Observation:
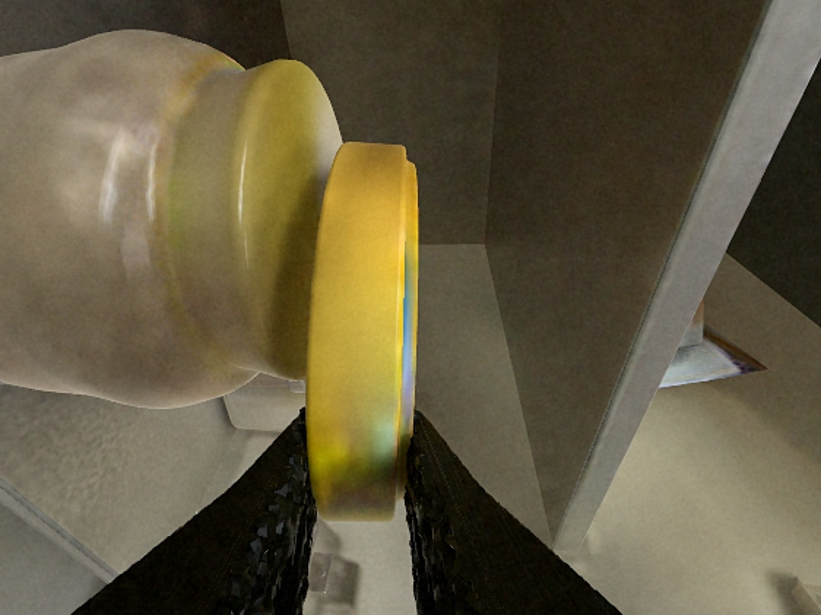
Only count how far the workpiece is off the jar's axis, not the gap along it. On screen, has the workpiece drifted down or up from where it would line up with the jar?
Down
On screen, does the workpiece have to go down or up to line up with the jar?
Up
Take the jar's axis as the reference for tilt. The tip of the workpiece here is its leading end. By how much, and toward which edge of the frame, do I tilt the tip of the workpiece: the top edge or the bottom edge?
2° toward the bottom edge
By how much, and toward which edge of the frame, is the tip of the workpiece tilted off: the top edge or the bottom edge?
2° toward the top edge
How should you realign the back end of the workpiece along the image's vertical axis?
Tilt it up
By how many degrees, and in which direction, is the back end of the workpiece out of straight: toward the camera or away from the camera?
6°, away from the camera
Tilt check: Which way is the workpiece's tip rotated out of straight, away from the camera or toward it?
The tip is rotated 6° toward the camera.
